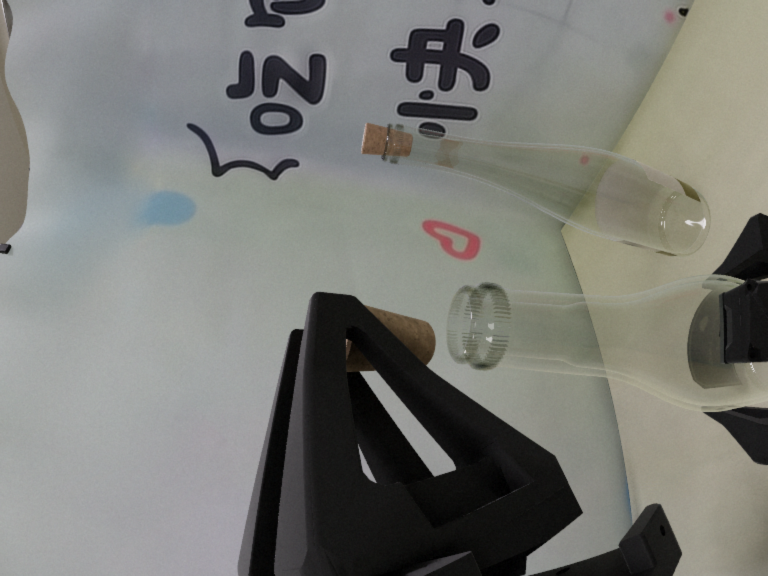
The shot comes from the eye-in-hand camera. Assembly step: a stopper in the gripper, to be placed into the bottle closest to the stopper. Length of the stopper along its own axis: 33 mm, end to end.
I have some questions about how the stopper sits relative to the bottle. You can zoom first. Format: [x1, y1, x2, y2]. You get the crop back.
[360, 280, 540, 460]
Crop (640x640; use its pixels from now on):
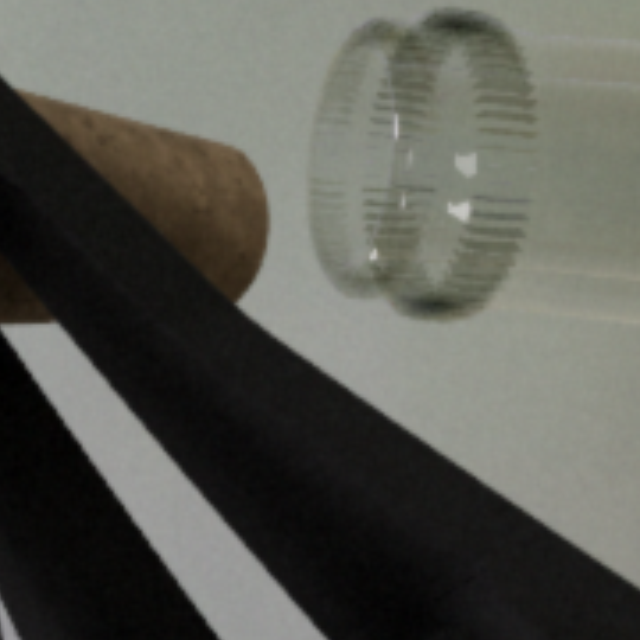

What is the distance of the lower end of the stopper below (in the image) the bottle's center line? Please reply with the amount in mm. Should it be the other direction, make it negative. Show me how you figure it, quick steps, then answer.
Leading end at (221, 229), bottle at (347, 156)
Gap along the axis ≈ 11.8 mm
Pushed straight in, it lands at (334, 239)
Its miss has a component of 83.5 px toward the bottom of the picture
Scale that way ≈ 9.96 px/mm
Offset = 83.5 / 9.96 = 8.4 mm
Answer: +8.4

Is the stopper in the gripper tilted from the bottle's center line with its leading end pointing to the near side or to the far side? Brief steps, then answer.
If it were straight, the stopper would be seen about 76° from end-on
It's seen about 54° from end-on
Its rear end leans 76 - 54 = 22° to the near side, so its leading end points to the far side
Answer: far side
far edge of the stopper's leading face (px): (174, 222)
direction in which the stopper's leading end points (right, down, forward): [0.86, 0.16, 0.48]
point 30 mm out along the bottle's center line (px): (49, 125)
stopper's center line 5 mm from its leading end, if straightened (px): (172, 225)
